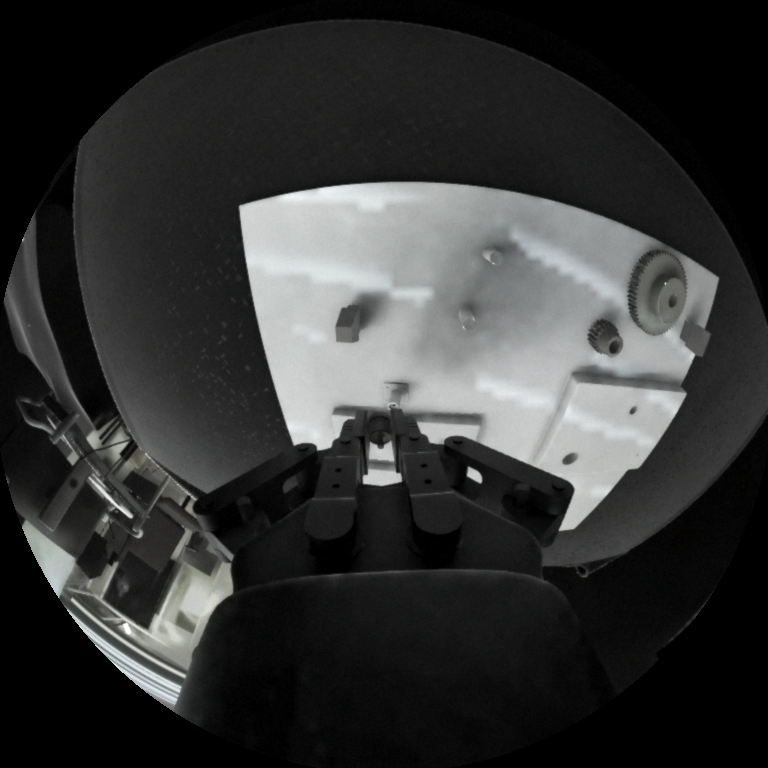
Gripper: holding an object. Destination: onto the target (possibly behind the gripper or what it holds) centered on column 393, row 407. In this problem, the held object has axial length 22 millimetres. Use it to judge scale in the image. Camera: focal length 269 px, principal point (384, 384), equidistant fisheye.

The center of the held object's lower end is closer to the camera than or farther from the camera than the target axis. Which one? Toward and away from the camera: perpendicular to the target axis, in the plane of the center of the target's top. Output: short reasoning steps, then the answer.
Leading end at (379, 420), target at (393, 407)
Gap along the axis ≈ 20.1 mm
Pushed straight on, it lands at (384, 400)
Its miss has a component of 4.9 px closer to the camera
Scale that way ≈ 1.14 px/mm
Offset = 4.9 / 1.14 = 4.3 mm
So: closer
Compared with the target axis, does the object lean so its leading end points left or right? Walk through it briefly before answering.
Leading end at (379, 420)
20 mm back along its center line: (380, 444)
If it were straight, that would be at (374, 444)
The difference has a component of 6.4 px right
At about 1.78 px/mm, that's 6.4 / 1.78 = 3.6 mm
Its back end leans asin(3.6 / 20) = 10° that way, so its leading end points left
So: left
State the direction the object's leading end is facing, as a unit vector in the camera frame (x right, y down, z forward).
[-0.04, -0.58, 0.81]
